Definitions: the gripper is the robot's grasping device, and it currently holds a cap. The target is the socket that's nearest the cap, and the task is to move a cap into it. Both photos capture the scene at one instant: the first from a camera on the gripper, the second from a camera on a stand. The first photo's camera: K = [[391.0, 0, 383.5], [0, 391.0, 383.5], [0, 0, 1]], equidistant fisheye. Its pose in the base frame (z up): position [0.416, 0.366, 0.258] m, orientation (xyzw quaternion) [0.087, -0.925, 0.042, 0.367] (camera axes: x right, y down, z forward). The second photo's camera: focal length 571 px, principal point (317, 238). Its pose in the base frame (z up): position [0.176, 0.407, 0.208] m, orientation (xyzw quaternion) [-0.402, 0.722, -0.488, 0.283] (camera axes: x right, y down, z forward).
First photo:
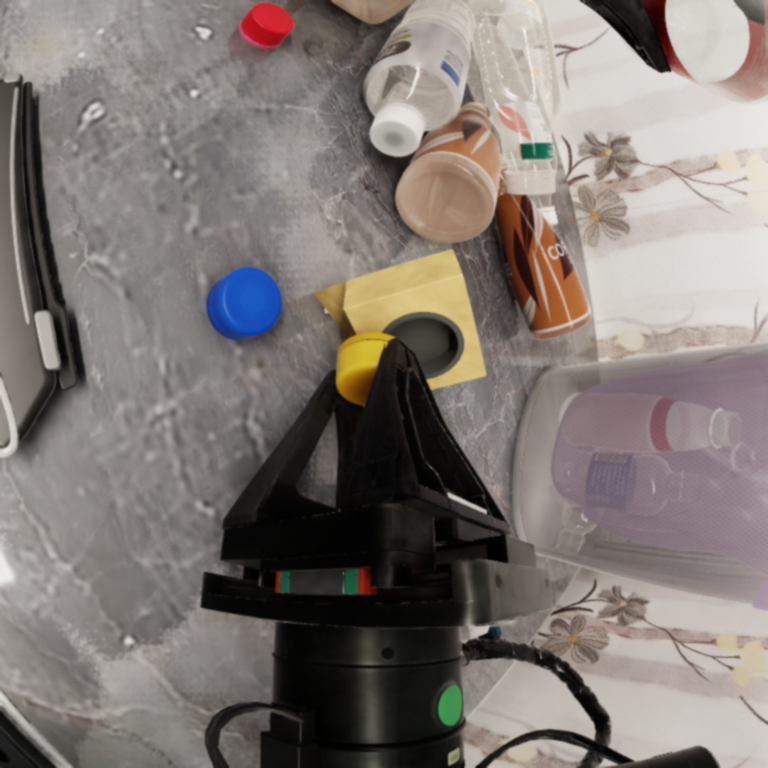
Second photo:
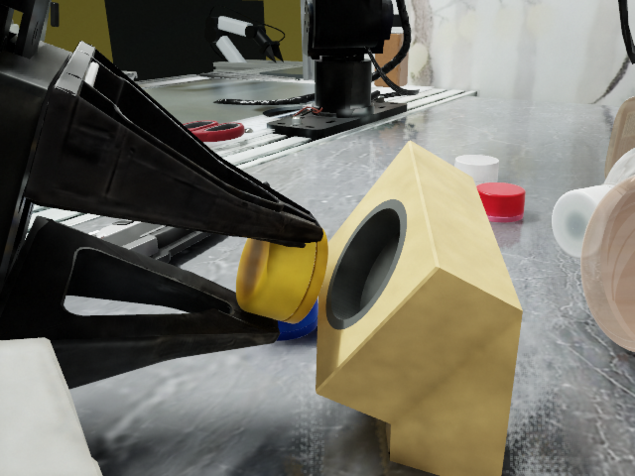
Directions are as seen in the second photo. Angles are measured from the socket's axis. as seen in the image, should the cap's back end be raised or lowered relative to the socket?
it should be raised.
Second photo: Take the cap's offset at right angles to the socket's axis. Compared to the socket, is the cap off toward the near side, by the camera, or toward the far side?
Toward the far side, 18.5 mm.
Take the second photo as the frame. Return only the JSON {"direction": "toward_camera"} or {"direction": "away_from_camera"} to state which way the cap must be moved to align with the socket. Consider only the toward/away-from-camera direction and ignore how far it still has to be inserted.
{"direction": "toward_camera"}
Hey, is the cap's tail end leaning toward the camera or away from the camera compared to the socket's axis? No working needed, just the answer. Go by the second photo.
Toward
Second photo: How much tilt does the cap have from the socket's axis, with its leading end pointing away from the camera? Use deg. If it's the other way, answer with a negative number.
5
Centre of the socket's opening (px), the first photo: (421, 348)
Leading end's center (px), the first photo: (373, 356)
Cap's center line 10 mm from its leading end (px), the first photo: (372, 375)
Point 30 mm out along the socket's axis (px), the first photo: (427, 397)
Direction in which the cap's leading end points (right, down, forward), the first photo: [0.00, -0.82, 0.58]
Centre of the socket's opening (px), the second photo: (363, 263)
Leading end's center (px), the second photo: (304, 274)
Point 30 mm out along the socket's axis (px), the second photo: (266, 214)
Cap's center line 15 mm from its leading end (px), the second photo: (258, 261)
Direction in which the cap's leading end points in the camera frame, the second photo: [0.88, 0.27, 0.38]
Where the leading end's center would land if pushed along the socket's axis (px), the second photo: (326, 284)
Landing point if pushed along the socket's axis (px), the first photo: (373, 344)
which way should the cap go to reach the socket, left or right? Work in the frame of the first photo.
right
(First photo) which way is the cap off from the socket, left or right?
left
